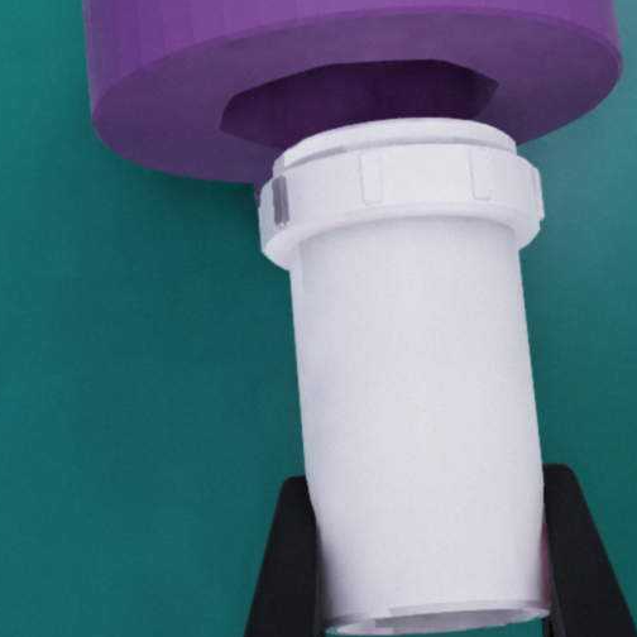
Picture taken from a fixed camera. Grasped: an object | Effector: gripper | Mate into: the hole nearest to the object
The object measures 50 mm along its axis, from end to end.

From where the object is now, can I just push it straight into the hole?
No. Move the object 3.4 mm to the left and 3.9 mm away from the viewer. Then slide it straight in.
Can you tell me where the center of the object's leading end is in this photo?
(393, 153)
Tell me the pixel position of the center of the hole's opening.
(357, 107)
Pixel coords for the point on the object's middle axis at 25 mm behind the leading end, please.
(415, 378)
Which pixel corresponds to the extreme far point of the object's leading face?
(397, 186)
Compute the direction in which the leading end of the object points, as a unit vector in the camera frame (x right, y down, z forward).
[-0.07, -0.95, 0.31]
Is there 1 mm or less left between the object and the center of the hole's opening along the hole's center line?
no
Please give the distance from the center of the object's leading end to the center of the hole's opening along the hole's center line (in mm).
7.0
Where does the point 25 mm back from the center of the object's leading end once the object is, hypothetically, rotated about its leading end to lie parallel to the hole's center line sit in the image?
(420, 378)
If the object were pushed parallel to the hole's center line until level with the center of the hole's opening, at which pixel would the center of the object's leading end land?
(386, 92)
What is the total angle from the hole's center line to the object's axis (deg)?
1
